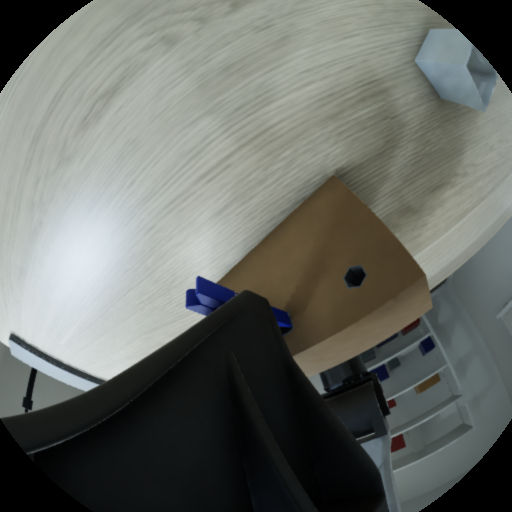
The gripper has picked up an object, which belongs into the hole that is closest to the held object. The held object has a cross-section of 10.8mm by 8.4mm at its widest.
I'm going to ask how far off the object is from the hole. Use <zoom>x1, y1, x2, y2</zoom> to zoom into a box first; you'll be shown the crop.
<zoom>190, 260, 330, 400</zoom>
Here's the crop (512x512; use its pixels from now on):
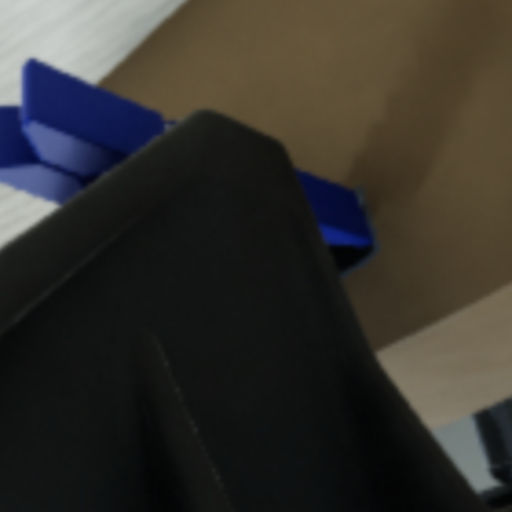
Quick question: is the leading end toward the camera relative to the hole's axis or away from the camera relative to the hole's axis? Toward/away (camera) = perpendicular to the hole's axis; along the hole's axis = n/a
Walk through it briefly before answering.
Leading end at x=334, y=239, hole at x=331, y=241
Gap along the axis ≈ 1.9 mm
Pushed straight in, it lands at x=344, y=242
Its miss has a component of 12.5 px toward the camera
Scale that way ≈ 5.8 px/mm
Offset = 12.5 / 5.8 = 2.2 mm
Answer: toward
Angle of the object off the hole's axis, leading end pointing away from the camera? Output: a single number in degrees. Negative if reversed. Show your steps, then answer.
If it were straight, the object would be seen about 43° from end-on
It's seen about 43° from end-on
Its rear end leans 43 - 43 = 0°
Answer: 0
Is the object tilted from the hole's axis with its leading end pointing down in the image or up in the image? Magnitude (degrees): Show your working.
Leading end at x=334, y=239
30 mm back along its center line: x=135, y=168
If it were straight, that would be at x=134, y=172
The difference has a component of 4.1 px up in the image
At about 10.0 px/mm, that's 4.1 / 10.0 = 0.4 mm
Its rear end leans asin(0.4 / 30) = 1° that way, so its leading end points down in the image
Answer: down, 1°
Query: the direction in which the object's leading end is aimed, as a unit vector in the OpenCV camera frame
[0.73, 0.43, 0.53]
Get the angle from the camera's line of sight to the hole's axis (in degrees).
44°
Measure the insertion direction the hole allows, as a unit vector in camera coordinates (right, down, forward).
[0.73, 0.42, 0.53]
